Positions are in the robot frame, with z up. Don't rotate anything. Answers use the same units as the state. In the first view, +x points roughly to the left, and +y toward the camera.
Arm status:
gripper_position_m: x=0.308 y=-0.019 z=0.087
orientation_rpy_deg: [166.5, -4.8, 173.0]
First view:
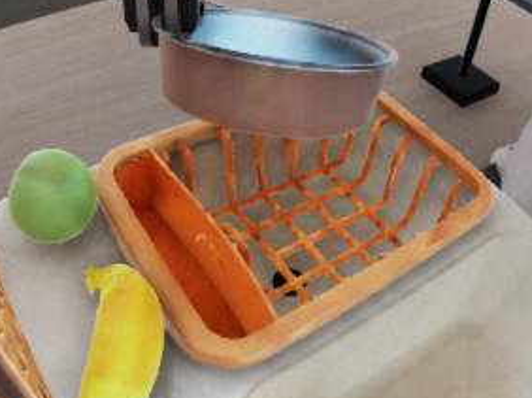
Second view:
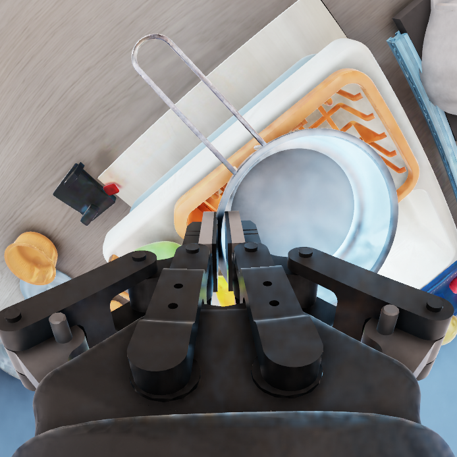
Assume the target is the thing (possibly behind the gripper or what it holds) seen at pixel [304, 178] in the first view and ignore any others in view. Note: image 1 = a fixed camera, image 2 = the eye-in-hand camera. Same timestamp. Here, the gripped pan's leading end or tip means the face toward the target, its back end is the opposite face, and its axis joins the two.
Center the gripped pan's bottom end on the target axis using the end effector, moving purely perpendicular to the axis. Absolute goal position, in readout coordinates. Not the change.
x=0.289 y=-0.004 z=0.087
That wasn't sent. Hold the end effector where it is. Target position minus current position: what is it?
x=0.000 y=0.000 z=0.000
